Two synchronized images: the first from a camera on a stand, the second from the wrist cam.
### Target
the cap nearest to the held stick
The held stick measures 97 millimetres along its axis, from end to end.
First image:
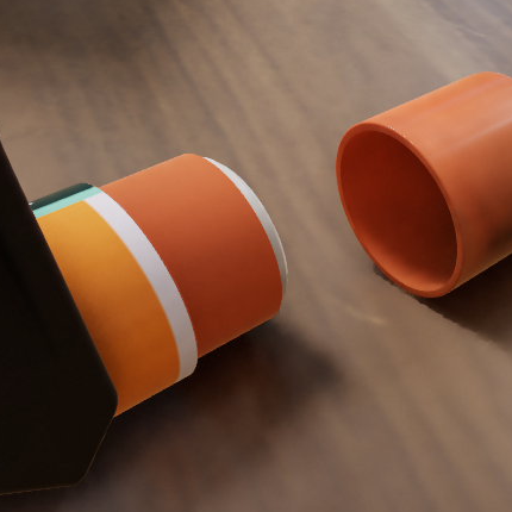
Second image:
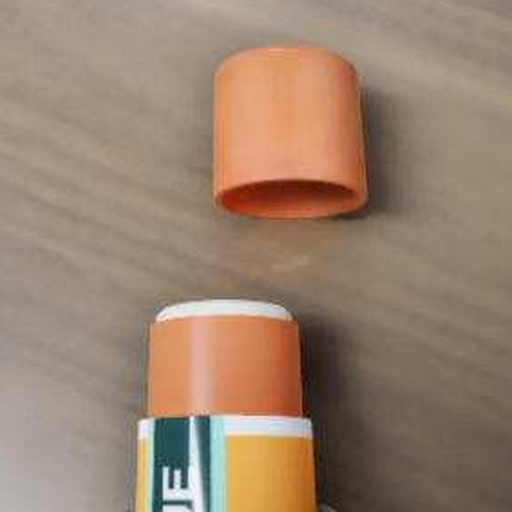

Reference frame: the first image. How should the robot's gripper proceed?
Move the held stick 7.4 mm toward the bottom of the picture and 9.1 mm toward the viewer. Then guide it straight in.
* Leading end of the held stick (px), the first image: [239, 233]
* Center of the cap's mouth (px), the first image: [396, 214]
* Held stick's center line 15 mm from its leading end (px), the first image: [144, 278]
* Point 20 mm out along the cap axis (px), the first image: [285, 272]
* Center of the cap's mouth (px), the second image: [290, 201]
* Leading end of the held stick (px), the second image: [224, 311]
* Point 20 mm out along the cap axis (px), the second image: [293, 319]
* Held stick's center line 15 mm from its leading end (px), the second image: [224, 409]
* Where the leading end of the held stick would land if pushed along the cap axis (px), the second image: [224, 200]
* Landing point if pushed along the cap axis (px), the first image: [343, 183]
